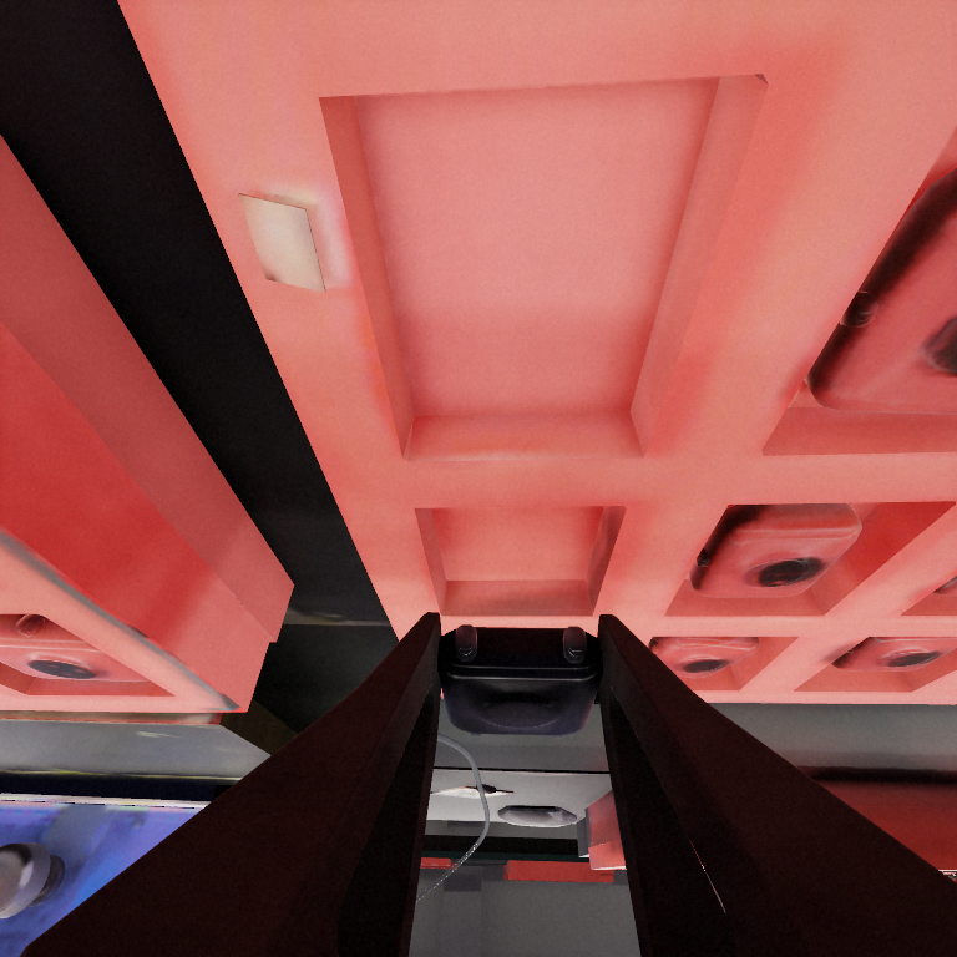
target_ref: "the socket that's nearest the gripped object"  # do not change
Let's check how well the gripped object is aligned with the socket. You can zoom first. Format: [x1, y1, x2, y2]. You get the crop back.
[280, 380, 750, 850]
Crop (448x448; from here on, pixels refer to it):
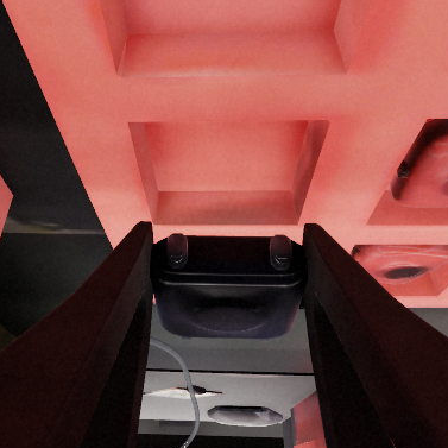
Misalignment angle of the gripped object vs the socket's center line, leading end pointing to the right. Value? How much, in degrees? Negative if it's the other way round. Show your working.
Leading end at (226, 274)
10 mm back along its center line: (227, 317)
If it were straight, that would be at (227, 318)
The difference has a component of 0.3 px to the left
At about 4.36 px/mm, that's 0.3 / 4.36 = 0.1 mm
Its back end leans asin(0.1 / 10) = 1° that way, so its leading end points to the right
Answer: 1
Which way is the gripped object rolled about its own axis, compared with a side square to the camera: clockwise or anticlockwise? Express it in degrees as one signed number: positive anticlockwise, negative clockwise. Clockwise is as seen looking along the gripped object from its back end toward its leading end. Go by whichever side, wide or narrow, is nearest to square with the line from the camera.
-1
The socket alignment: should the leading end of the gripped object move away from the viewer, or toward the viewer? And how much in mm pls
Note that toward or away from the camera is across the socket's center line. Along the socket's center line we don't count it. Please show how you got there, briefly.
Leading end at (226, 274), socket at (225, 181)
Gap along the axis ≈ 27.5 mm
Pushed straight in, it lands at (224, 174)
Its miss has a component of 6.7 px toward the viewer
Scale that way ≈ 1.73 px/mm
Offset = 6.7 / 1.73 = 3.9 mm
Answer: away, 3.9 mm
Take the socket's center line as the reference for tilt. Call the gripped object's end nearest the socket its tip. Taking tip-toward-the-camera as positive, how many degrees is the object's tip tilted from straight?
-6 degrees
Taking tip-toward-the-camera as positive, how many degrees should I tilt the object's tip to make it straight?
6 degrees
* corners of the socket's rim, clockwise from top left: (125, 120), (331, 118), (298, 225), (152, 225)
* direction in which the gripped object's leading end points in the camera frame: [0.04, -0.72, 0.70]
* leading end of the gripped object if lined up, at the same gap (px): (228, 279)
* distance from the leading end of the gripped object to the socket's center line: 3.9 mm
